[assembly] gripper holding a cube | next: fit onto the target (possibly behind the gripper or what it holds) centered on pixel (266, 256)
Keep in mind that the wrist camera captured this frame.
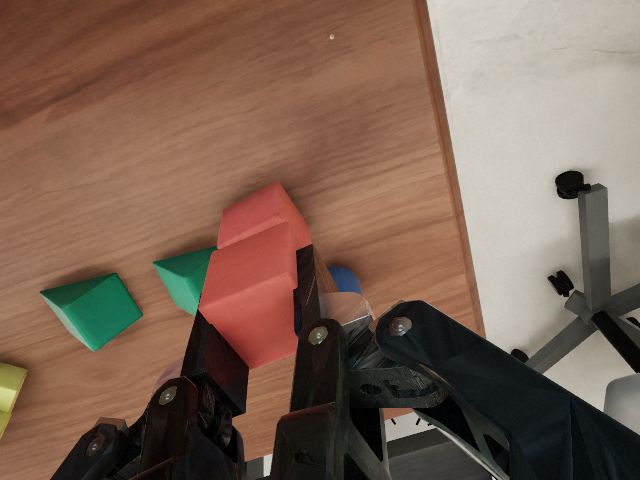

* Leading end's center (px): [268, 267]
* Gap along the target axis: 23.6 mm

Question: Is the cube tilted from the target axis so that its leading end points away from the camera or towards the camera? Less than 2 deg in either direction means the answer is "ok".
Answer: ok
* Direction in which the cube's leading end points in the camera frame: [-0.09, -0.54, 0.84]

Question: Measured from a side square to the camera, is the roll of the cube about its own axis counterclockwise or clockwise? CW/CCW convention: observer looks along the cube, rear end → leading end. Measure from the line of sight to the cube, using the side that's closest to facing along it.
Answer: Counterclockwise
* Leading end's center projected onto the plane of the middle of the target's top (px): [268, 231]

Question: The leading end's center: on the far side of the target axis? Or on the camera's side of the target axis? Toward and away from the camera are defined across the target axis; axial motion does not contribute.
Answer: Camera's side

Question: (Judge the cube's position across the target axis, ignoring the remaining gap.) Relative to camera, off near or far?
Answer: Near

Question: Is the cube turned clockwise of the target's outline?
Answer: Yes.

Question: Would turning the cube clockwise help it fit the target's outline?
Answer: No.
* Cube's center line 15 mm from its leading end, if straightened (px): [268, 296]
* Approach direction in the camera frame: [-0.10, -0.55, 0.83]
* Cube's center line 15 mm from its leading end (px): [268, 295]
